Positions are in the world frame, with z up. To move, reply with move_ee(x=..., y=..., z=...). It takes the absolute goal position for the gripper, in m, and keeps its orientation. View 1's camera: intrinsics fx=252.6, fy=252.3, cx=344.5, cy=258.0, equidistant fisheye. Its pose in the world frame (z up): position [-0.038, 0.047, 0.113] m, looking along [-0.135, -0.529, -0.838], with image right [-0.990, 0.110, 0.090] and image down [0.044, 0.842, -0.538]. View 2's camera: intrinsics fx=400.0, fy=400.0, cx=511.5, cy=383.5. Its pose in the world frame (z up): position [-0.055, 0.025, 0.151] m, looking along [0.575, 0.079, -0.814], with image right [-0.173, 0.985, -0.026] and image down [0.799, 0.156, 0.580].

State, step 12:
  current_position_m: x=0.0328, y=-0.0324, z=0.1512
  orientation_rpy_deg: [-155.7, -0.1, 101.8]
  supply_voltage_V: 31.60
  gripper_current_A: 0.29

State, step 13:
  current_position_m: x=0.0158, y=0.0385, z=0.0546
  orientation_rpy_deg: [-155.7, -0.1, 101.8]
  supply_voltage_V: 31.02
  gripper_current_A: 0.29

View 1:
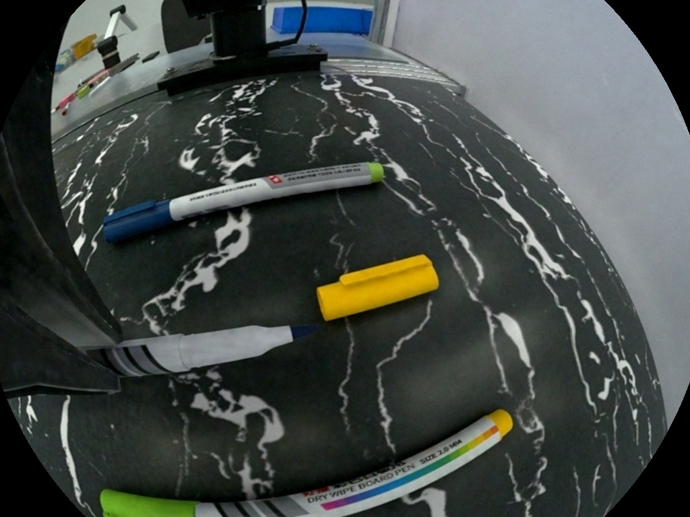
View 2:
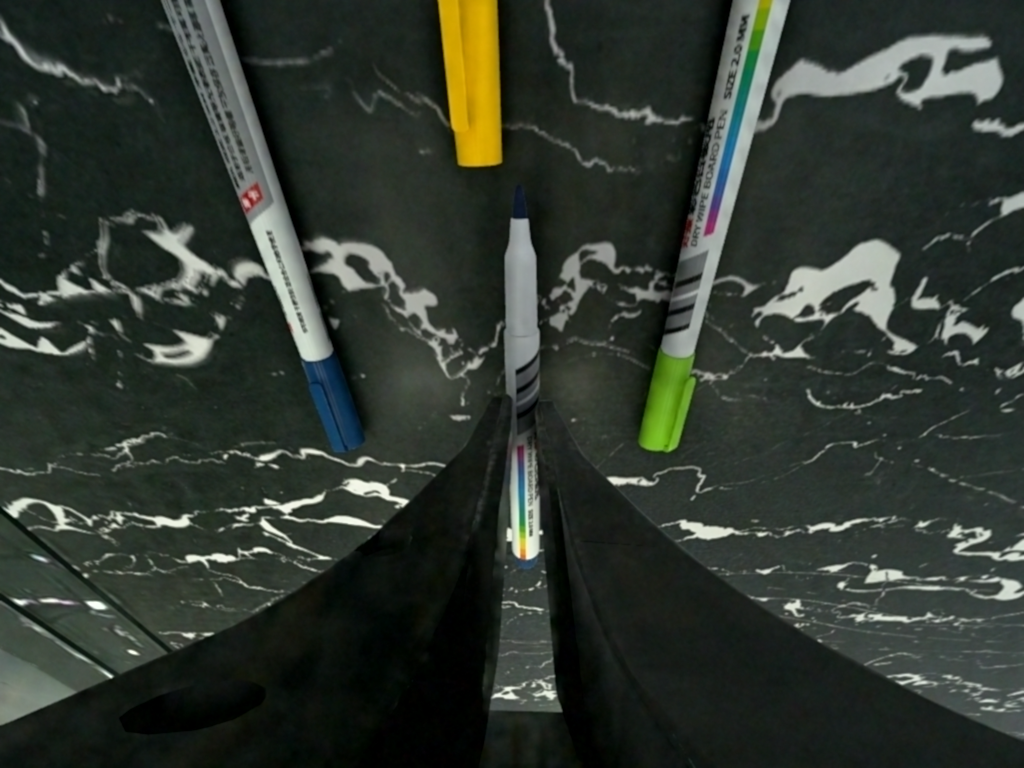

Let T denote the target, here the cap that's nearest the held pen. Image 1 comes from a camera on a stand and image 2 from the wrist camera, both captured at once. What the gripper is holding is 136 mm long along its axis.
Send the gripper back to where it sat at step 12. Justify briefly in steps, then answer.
Now at x=0.0158, y=0.0385, z=0.0546
Move by x=0.0170, y=-0.0709, z=0.0966
x: 0.0158 + 0.0170 = 0.0328
y: 0.0385 - 0.0709 = -0.0324
z: 0.0546 + 0.0966 = 0.1512
Answer: move_ee(x=0.0328, y=-0.0324, z=0.1512)
